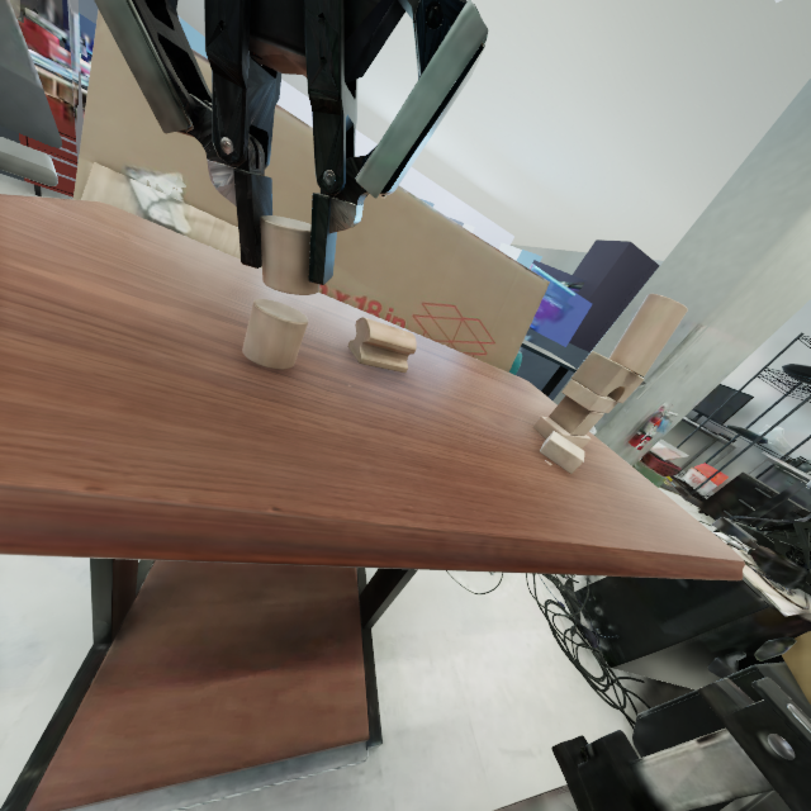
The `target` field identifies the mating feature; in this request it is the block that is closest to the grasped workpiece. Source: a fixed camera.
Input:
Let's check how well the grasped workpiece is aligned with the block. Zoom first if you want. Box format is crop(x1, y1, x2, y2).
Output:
crop(180, 180, 340, 340)
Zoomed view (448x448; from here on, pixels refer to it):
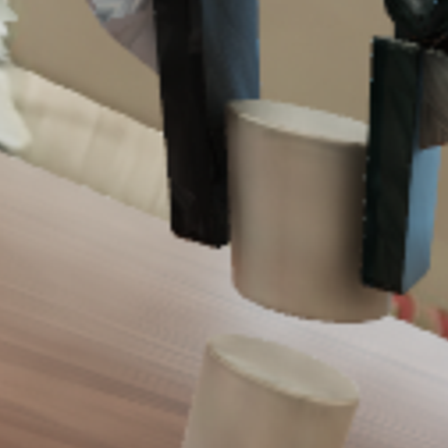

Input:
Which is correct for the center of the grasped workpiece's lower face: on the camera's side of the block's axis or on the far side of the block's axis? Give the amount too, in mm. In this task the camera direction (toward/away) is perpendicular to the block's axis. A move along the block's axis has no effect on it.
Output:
Can't tell exactly from this view: somewhere between 1.0 mm to the camera's side and 10.0 mm to the far side. A closer look or another angle would help.

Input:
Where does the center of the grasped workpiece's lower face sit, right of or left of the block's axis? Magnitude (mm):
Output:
Right, 1.5 mm

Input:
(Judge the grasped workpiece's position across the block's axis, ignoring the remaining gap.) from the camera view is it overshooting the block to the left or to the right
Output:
to the right

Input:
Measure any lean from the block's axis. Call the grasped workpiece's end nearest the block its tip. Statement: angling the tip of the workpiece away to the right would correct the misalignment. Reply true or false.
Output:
false

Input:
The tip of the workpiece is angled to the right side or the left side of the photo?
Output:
It is angled to the right side.

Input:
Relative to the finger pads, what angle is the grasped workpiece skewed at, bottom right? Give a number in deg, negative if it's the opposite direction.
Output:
+0.1

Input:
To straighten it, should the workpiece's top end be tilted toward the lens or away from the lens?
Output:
Away from the lens, 5.5 degrees.

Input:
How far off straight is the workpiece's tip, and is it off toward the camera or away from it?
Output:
5.5°, away from the camera

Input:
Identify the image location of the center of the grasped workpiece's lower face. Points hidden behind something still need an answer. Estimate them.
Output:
(314, 297)

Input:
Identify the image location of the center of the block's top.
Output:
(287, 366)

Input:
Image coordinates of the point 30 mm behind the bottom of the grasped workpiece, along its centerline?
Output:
(317, 121)

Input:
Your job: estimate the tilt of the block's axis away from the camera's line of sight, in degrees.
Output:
73.0°

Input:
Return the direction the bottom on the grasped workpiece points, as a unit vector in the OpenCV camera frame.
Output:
[-0.24, 0.78, 0.58]

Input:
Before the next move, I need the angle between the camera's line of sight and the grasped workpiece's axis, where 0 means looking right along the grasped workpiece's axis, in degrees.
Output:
72.5°

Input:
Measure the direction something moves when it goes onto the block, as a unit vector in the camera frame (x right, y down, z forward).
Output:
[-0.43, 0.80, 0.42]

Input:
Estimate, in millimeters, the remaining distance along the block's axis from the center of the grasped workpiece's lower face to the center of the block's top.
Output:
13.5 mm

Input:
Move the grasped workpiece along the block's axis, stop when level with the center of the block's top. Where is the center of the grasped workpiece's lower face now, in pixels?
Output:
(297, 362)

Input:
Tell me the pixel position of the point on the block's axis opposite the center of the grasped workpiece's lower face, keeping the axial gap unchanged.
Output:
(305, 299)
